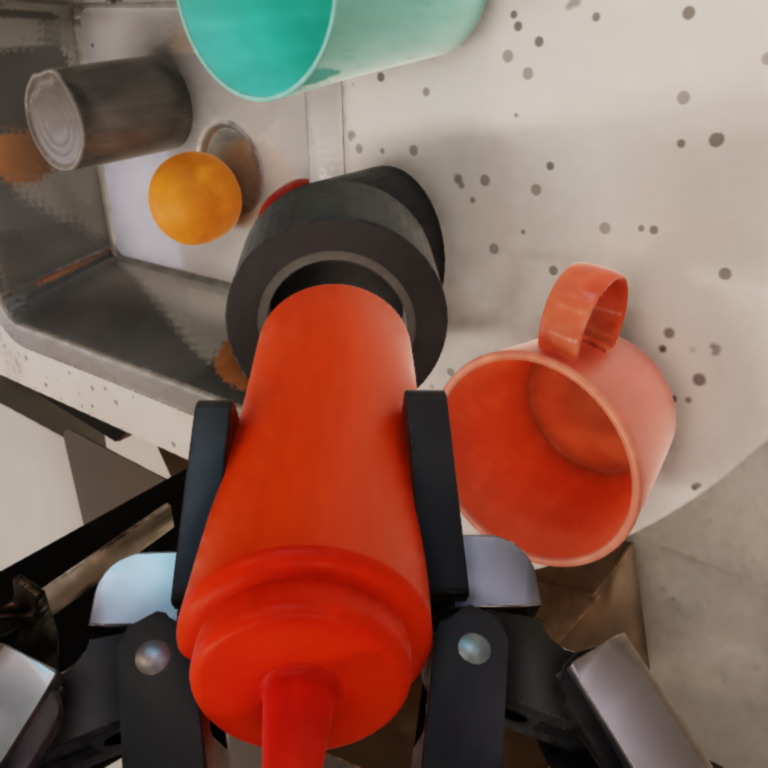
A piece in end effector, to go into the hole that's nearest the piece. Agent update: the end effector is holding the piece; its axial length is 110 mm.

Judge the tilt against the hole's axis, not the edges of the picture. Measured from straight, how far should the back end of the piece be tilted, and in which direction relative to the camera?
4°, toward the camera

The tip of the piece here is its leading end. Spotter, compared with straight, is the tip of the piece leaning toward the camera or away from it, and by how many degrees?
Toward the camera, 4°

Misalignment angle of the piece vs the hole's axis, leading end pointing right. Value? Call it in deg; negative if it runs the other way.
-2

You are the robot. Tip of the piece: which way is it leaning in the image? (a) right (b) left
b

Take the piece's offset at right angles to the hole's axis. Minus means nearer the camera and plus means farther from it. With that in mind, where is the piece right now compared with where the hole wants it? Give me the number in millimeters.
-5.9 mm

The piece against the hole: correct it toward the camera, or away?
away
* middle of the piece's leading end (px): (335, 349)
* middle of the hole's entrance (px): (337, 325)
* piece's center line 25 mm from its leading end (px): (337, 410)
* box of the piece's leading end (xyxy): [258, 281, 409, 411]
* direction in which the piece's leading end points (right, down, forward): [-0.07, -0.53, 0.84]
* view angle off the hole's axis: 24°
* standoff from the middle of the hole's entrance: 26.1 mm
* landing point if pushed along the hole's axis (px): (335, 304)
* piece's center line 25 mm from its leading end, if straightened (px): (334, 404)
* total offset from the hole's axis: 5.9 mm
